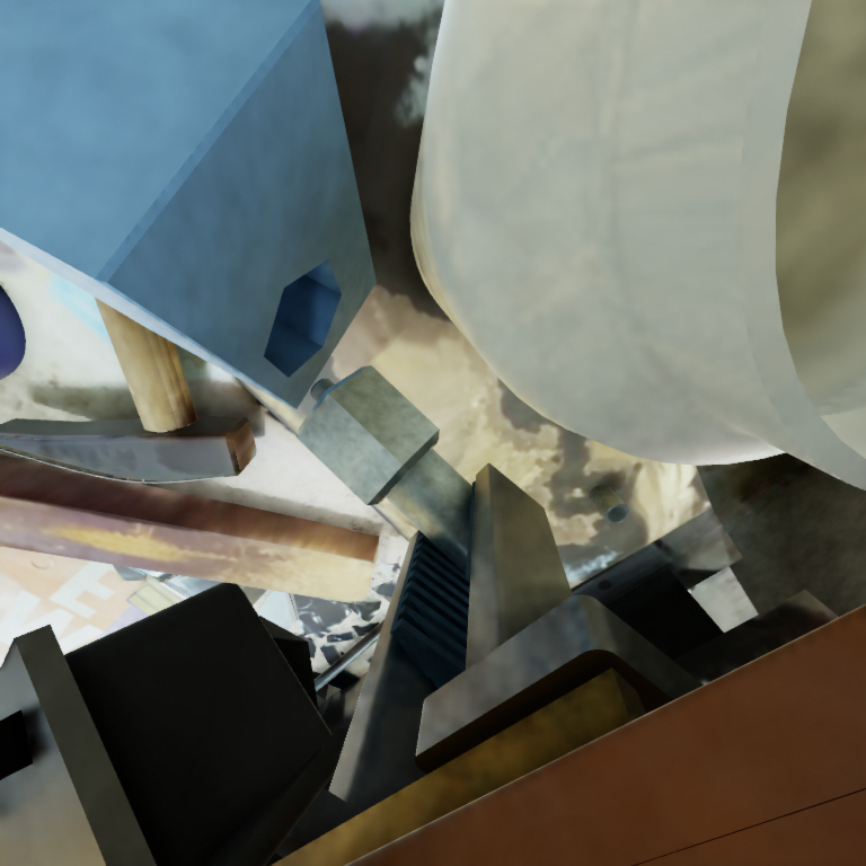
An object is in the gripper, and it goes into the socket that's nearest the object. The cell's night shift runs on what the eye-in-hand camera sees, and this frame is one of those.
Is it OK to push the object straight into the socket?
No. Tilt the object's back end 15 degrees toward the top of the picture, pivoting on its leading end. Move the object 15 mm toward the top of the picture and 11 mm to the near side. Then guide it straight in.
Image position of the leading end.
(318, 385)
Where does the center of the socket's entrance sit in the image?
(306, 322)
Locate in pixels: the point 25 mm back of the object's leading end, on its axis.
(374, 439)
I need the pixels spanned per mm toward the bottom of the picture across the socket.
3.5
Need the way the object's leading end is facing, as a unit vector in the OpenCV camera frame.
[-0.73, -0.68, 0.05]
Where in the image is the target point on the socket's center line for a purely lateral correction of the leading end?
(329, 334)
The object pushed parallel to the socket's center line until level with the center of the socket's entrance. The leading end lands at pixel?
(297, 374)
